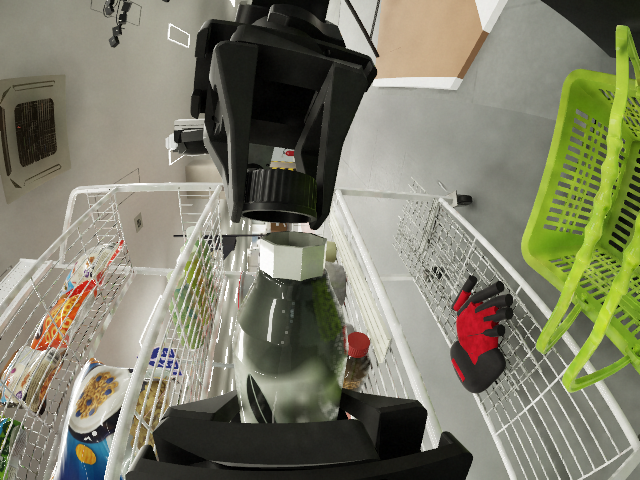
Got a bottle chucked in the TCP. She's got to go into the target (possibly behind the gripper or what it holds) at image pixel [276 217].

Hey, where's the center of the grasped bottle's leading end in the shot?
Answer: (294, 238)

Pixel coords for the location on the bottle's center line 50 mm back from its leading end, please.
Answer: (290, 344)

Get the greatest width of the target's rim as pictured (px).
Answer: 69 px

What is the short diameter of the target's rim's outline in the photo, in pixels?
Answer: 11 px

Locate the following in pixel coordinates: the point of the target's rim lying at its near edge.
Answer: (276, 210)

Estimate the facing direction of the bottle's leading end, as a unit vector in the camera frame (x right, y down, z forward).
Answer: [0.07, -0.97, -0.25]

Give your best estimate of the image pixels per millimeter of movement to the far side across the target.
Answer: 0.4

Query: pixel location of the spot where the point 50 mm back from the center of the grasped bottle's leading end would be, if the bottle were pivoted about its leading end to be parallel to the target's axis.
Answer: (290, 362)

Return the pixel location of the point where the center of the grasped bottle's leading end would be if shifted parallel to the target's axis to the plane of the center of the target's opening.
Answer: (295, 216)

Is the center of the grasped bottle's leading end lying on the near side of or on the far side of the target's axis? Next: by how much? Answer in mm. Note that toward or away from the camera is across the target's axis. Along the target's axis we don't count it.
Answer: Unclear from this view: somewhere between 11 mm to the near side and 0 mm. I'd look again from closer, or from another side.

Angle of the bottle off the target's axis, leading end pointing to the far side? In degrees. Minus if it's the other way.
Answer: -20

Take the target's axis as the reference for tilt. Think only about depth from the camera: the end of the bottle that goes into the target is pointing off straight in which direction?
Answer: Toward the camera
